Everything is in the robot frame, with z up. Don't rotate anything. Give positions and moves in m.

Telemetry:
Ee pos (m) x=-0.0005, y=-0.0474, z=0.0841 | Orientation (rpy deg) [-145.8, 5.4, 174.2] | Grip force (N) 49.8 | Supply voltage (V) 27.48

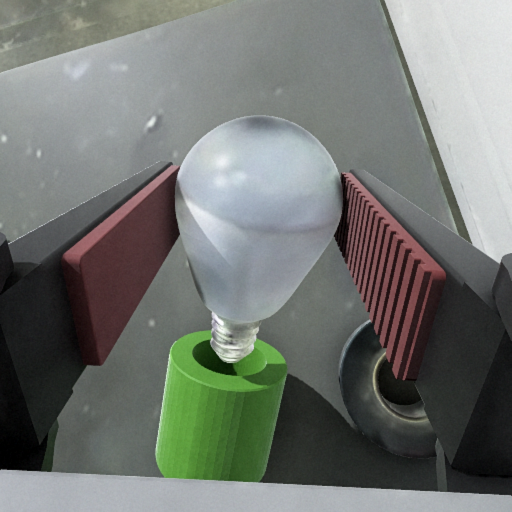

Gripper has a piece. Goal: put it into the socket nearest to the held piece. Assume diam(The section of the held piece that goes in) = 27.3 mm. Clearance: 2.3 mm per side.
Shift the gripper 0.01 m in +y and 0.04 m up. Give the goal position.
x=-0.0005, y=-0.0374, z=0.1241
